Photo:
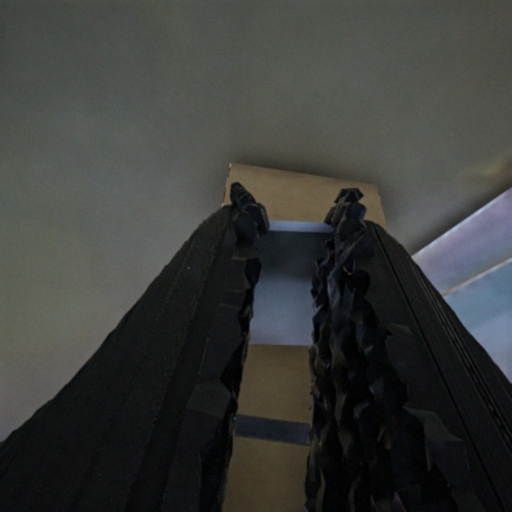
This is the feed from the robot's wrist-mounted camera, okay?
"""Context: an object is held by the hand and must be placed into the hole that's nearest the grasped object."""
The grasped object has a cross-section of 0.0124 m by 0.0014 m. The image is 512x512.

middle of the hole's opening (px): (267, 429)
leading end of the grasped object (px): (272, 340)
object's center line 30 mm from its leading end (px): (296, 232)
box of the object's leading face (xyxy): [232, 335, 312, 346]
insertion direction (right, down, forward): [-0.14, 0.78, 0.62]
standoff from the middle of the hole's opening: 15.0 mm
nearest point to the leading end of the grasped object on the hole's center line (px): (283, 370)
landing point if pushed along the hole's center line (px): (258, 399)
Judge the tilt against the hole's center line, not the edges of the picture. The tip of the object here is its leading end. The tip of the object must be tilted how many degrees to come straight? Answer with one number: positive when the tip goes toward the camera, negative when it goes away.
+20°
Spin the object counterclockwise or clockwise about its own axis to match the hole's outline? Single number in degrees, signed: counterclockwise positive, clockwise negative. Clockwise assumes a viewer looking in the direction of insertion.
-5
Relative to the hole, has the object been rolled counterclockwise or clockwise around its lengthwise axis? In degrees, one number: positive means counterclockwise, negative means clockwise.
5
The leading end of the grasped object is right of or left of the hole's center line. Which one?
left
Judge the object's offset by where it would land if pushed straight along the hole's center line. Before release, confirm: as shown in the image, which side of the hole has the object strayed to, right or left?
Left
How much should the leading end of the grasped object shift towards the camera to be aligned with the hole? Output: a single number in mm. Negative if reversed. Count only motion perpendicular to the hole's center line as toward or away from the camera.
5.3
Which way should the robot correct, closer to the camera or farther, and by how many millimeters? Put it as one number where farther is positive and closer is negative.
-5.3 mm
